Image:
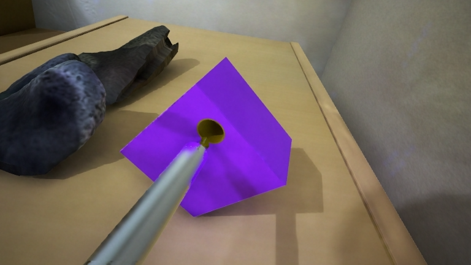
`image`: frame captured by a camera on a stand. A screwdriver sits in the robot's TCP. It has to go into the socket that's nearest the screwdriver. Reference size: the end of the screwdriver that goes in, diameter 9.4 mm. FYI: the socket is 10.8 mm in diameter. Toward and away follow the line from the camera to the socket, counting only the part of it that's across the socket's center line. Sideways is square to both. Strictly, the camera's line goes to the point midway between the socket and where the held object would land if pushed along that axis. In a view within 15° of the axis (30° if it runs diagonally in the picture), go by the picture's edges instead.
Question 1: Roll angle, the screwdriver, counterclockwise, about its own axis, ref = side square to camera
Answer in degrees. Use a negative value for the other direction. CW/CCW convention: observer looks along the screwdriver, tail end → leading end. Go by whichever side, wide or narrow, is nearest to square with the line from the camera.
-15
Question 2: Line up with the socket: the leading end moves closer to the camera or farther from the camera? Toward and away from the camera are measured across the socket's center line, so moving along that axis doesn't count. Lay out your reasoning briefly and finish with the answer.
Leading end at (206, 138), socket at (210, 131)
Gap along the axis ≈ 1.1 mm
Pushed straight in, it lands at (207, 136)
Its miss has a component of 5.8 px farther from the camera
Scale that way ≈ 1.87 px/mm
Offset = 5.8 / 1.87 = 3.1 mm
=> Closer
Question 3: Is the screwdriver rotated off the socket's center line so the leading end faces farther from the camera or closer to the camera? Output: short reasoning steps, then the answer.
If it were straight, the screwdriver would be seen about 43° from end-on
It's seen about 35° from end-on
Its tail end leans 43 - 35 = 8° closer to the camera, so its leading end points farther from the camera
=> Farther
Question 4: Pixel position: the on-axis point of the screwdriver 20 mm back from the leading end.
(185, 167)
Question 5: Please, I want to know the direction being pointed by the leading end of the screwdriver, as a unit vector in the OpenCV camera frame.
[0.23, -0.44, 0.87]
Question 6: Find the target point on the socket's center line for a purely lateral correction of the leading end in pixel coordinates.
(209, 133)
